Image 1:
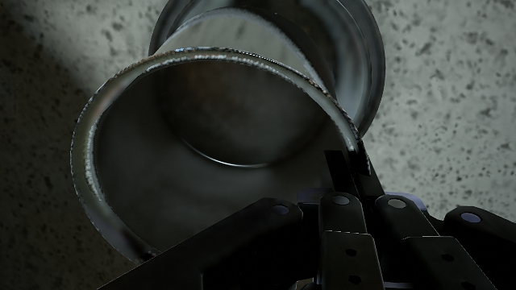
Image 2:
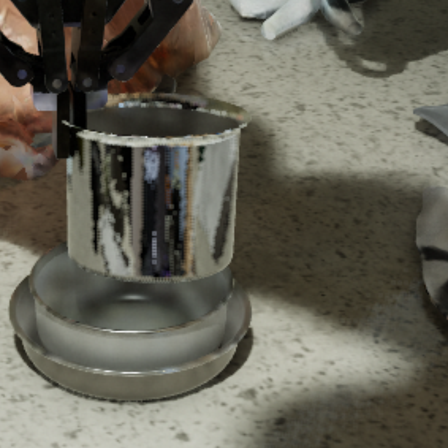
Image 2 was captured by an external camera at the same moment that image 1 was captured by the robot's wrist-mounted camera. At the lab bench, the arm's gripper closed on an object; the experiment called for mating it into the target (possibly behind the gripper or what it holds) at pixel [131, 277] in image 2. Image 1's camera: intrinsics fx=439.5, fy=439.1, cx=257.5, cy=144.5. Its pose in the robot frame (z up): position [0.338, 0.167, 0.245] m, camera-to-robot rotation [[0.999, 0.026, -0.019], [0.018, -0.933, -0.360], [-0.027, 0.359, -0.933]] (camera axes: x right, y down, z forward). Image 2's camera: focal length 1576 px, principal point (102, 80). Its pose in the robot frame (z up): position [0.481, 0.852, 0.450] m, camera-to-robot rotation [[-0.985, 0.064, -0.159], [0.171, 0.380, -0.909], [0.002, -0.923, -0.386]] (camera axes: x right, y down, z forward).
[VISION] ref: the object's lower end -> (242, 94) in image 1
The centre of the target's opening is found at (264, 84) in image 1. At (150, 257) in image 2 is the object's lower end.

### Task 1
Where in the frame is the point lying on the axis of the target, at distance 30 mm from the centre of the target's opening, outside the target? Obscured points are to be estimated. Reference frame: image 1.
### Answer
(263, 100)
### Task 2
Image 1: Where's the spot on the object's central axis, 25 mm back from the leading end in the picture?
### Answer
(237, 117)
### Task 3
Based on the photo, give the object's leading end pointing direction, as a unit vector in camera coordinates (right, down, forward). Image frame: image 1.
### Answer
[0.08, -0.52, 0.85]
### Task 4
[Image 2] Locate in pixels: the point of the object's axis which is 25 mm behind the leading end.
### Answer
(151, 213)
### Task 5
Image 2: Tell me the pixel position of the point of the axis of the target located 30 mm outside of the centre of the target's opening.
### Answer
(131, 228)
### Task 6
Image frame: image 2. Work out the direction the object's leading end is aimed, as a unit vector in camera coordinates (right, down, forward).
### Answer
[-0.02, 0.98, 0.21]
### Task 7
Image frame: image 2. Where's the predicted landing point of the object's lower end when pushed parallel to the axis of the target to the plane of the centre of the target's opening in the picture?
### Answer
(149, 273)
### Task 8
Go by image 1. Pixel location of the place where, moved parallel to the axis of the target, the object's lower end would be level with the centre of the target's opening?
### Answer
(243, 89)
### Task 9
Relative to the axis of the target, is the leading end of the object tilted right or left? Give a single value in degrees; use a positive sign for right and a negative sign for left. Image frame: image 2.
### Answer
0
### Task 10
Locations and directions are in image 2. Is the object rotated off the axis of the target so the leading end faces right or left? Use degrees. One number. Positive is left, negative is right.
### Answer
0
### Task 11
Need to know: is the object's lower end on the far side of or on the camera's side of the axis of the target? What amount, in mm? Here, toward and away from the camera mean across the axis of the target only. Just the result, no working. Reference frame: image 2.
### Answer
Far side, 4.9 mm
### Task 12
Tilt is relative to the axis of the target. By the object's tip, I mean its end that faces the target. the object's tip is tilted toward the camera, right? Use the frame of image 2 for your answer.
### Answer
yes
